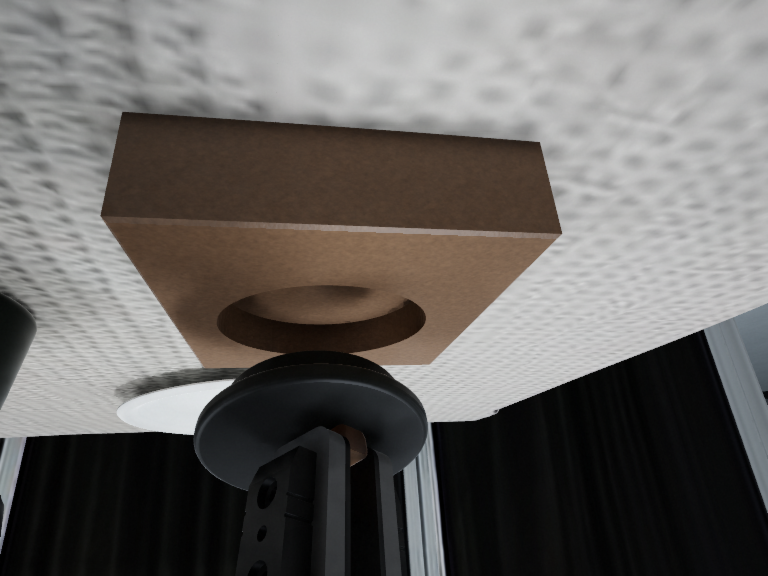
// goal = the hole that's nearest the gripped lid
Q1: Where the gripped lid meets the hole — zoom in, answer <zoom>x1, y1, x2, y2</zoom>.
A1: <zoom>50, 106, 520, 576</zoom>
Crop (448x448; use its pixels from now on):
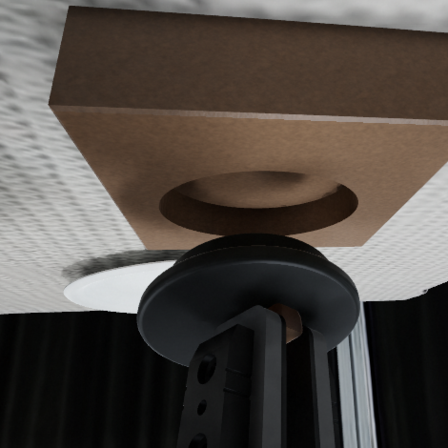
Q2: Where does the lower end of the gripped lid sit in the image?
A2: [252, 285]
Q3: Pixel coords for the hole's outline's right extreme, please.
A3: [356, 208]
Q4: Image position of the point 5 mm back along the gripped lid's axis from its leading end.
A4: [252, 301]
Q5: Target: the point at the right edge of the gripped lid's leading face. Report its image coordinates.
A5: [333, 282]
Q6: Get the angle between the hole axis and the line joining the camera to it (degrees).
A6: 71
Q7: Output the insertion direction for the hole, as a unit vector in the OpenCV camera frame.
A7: [-0.06, -0.91, 0.40]
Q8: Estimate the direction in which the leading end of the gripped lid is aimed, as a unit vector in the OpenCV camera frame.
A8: [-0.11, -0.67, 0.73]
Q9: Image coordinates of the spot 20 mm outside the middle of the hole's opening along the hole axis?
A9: [262, 275]
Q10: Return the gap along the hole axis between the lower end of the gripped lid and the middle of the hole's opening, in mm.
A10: 23.1
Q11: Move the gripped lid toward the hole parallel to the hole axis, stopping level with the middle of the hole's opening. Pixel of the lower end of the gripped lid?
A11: [252, 210]
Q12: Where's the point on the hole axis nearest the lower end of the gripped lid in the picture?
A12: [262, 285]
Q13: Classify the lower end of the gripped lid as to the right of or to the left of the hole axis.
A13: left
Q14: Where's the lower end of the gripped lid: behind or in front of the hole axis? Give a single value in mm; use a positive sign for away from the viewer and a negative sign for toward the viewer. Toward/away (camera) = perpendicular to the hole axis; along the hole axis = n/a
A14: -0.1
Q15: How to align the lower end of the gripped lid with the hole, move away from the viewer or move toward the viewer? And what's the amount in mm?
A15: 0.1 mm away
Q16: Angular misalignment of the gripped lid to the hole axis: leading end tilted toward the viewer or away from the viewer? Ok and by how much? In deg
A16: 24° away
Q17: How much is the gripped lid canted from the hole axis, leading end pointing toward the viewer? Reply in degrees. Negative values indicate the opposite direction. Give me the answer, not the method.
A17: -24
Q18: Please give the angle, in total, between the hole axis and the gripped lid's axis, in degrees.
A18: 24
